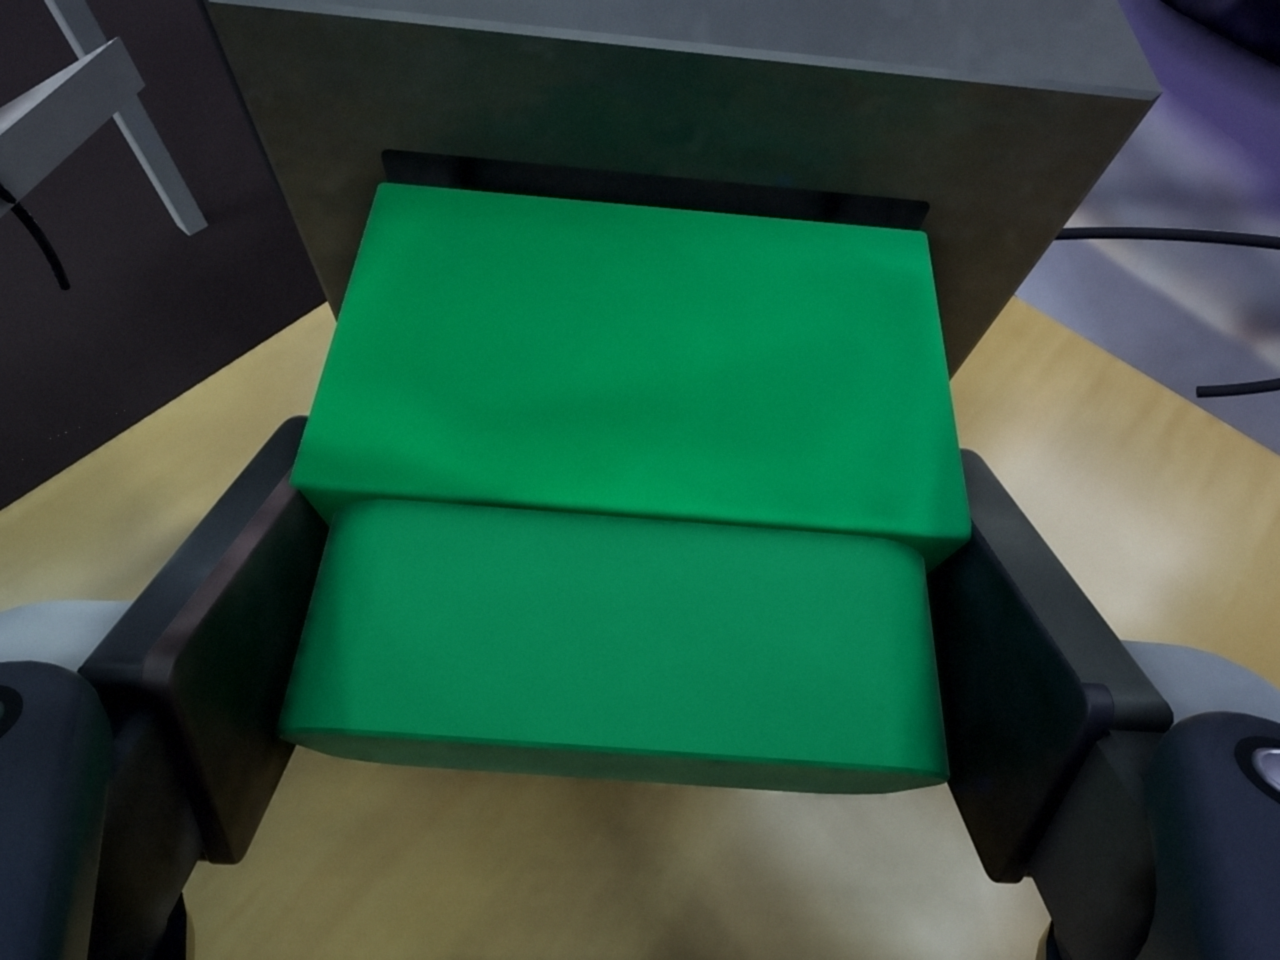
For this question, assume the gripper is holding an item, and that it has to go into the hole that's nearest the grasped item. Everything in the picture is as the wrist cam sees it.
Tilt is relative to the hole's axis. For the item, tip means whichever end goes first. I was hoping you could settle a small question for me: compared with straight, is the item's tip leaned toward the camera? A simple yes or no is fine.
Yes
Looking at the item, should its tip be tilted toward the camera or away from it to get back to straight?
away
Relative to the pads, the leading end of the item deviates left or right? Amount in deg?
Right, 2°
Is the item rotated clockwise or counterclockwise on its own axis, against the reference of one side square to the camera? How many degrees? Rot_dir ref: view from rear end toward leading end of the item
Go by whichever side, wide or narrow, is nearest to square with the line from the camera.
Clockwise, 1°
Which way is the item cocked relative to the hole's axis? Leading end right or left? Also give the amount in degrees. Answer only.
Right, 1°
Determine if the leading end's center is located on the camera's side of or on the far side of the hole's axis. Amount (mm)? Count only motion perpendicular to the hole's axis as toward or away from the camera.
Camera's side, 1 mm
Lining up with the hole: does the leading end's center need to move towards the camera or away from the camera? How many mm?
Away, 1 mm
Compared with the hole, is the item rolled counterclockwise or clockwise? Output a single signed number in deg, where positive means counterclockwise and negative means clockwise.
1
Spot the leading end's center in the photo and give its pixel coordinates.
(646, 297)
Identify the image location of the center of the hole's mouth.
(648, 278)
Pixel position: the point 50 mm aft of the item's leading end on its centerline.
(619, 682)
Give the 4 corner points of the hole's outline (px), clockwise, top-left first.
(378, 148), (933, 201), (844, 372), (428, 337)
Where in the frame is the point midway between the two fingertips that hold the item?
(628, 495)
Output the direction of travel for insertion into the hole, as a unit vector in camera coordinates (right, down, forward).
[0.04, -0.87, 0.49]
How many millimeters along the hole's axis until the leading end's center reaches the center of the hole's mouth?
4 mm
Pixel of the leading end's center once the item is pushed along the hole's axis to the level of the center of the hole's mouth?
(647, 273)
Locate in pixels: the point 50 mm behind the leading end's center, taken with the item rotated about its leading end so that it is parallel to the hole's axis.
(626, 677)
